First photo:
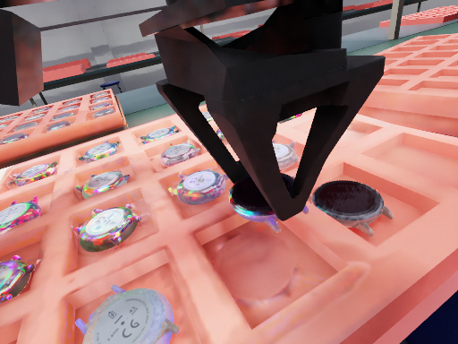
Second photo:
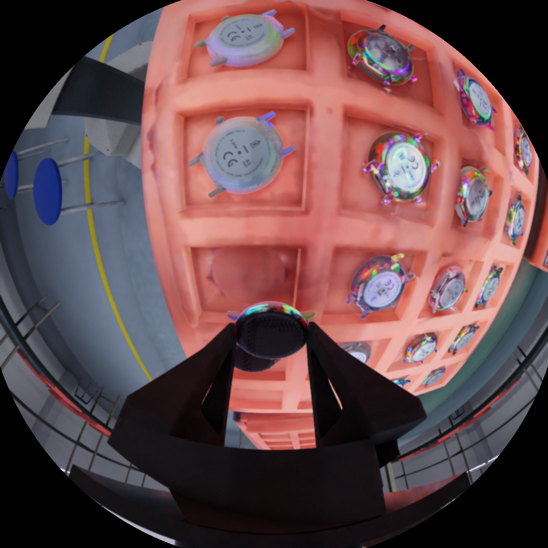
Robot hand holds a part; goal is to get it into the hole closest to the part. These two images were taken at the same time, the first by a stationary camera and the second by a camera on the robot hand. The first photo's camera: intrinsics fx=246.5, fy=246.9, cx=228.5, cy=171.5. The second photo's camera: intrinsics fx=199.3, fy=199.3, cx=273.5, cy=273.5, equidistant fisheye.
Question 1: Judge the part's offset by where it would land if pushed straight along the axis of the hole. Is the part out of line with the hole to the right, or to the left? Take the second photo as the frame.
right
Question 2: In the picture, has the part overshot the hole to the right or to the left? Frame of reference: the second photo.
It has overshot to the right.
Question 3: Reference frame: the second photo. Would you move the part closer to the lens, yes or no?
Yes
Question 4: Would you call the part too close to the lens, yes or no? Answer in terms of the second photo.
No
